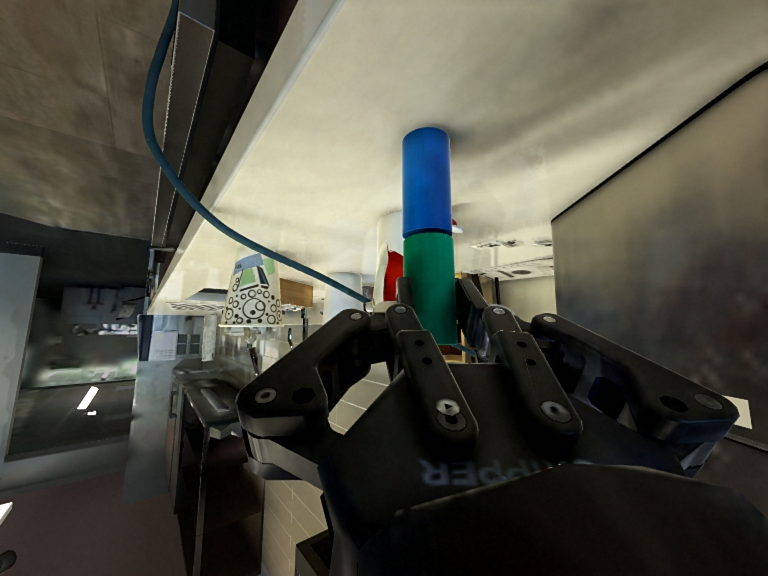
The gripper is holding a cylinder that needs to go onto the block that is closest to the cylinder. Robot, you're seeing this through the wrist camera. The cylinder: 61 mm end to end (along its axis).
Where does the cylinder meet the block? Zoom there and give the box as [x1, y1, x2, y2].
[320, 170, 510, 360]
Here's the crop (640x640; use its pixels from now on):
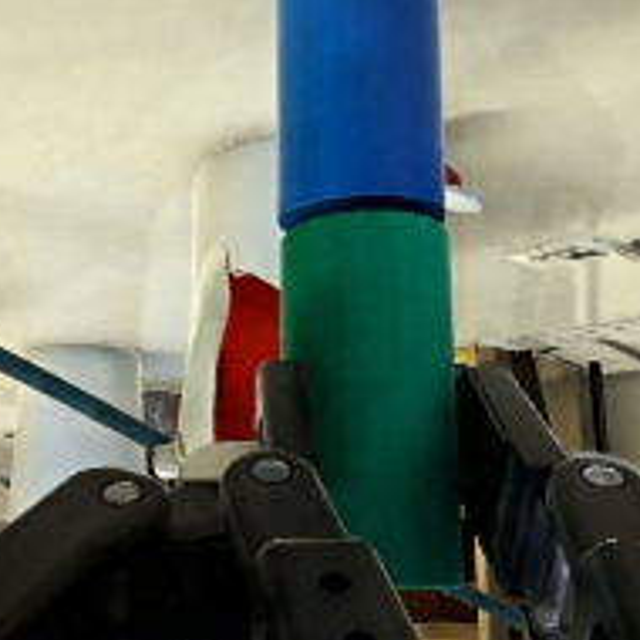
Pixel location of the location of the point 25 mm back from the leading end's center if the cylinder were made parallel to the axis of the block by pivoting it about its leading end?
(366, 378)
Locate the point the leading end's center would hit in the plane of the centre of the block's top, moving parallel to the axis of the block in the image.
(363, 223)
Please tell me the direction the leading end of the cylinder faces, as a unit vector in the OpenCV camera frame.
[0.00, -0.98, 0.18]
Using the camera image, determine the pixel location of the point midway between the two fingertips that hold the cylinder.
(369, 417)
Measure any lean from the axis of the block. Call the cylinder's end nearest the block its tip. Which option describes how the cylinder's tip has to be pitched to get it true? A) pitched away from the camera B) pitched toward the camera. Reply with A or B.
B
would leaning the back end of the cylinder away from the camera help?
yes
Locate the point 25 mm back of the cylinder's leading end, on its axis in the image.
(367, 377)
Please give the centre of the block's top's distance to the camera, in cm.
18.2 cm
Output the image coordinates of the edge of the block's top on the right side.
(447, 219)
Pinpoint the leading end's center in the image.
(363, 239)
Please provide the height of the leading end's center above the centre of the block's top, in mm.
2.8
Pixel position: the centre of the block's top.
(360, 223)
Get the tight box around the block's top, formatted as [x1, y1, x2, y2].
[277, 195, 446, 246]
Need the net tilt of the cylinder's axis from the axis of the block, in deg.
3
